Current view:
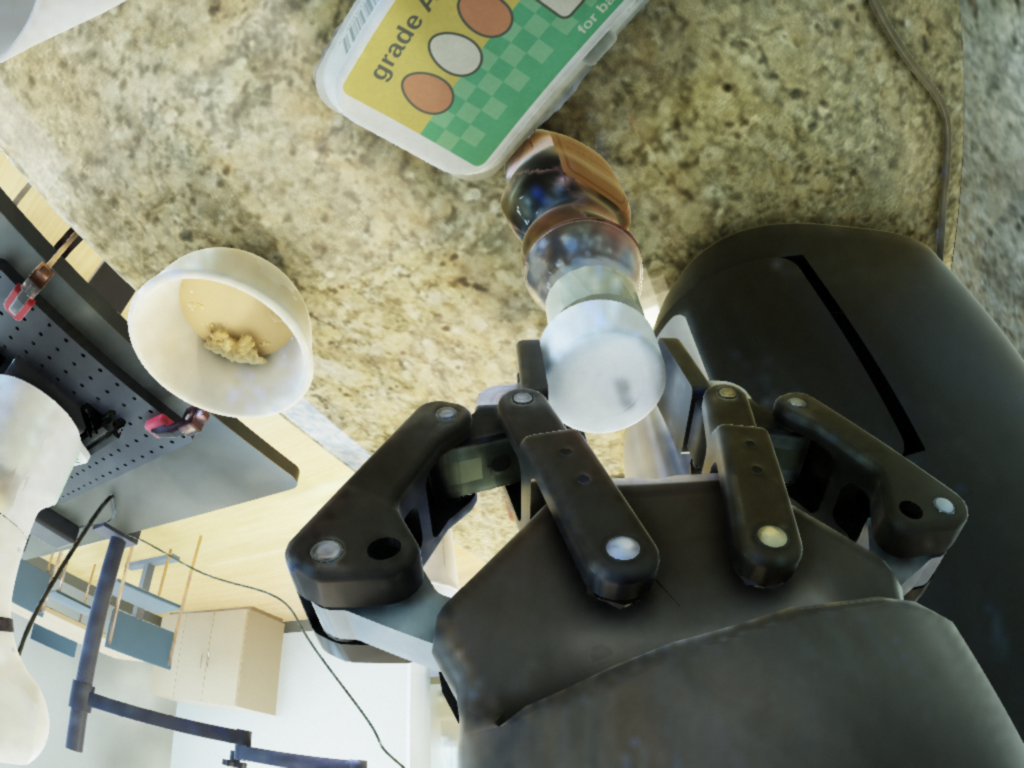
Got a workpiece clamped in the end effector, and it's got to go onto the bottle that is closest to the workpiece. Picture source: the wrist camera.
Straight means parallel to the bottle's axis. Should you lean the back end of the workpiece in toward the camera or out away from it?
away
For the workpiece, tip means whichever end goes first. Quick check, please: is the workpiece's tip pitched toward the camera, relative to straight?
No
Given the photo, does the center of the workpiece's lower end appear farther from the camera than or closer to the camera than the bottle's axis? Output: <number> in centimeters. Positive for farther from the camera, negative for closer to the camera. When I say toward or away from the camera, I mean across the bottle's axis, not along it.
-0.32
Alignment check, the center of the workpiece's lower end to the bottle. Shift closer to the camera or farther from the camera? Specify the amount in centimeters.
Farther, 0.32 cm
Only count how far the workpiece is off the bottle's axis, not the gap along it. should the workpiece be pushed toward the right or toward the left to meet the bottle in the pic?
toward the right
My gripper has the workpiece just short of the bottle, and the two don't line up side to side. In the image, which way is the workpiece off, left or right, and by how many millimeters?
Left, 2.2 mm
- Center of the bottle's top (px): [598, 331]
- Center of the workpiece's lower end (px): [597, 354]
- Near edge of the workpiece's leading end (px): [584, 301]
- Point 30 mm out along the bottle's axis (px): [613, 395]
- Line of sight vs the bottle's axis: 44.3 deg
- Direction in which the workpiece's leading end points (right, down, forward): [0.01, -0.55, 0.83]
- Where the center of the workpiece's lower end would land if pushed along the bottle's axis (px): [591, 327]
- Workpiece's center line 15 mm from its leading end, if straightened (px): [604, 387]
